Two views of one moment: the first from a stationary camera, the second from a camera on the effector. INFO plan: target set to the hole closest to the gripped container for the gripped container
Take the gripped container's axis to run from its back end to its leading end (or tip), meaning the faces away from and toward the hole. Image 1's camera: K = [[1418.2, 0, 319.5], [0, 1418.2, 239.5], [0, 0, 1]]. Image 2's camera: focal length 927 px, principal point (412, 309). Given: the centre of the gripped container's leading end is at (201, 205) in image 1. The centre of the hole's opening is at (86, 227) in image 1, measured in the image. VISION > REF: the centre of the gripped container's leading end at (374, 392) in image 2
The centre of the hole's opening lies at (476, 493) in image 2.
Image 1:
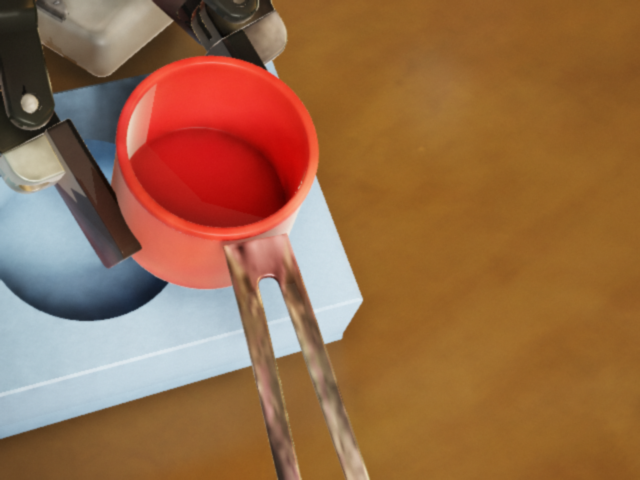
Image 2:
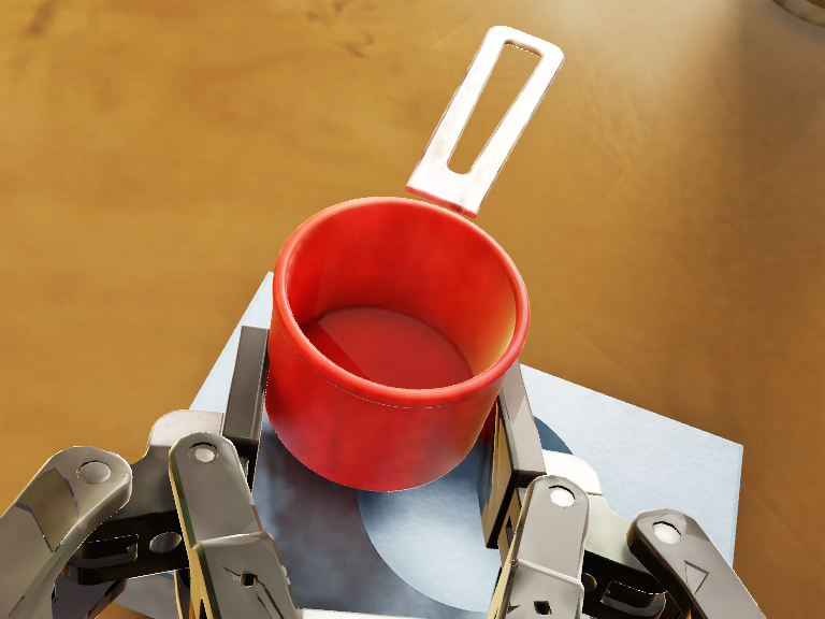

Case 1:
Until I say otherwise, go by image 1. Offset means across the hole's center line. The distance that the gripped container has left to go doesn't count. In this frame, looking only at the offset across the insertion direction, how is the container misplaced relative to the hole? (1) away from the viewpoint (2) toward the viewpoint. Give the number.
1
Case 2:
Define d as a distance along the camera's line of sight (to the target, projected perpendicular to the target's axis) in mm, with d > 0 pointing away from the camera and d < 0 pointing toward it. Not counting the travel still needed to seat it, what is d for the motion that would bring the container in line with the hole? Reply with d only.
-7.2
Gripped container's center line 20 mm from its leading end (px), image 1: (210, 172)
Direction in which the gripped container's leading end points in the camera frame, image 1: [-0.19, 0.40, 0.90]
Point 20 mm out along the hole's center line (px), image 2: (498, 449)
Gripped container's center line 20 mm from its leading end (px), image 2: (390, 339)
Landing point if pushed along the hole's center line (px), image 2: (366, 423)
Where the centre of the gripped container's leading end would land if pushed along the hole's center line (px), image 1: (195, 226)
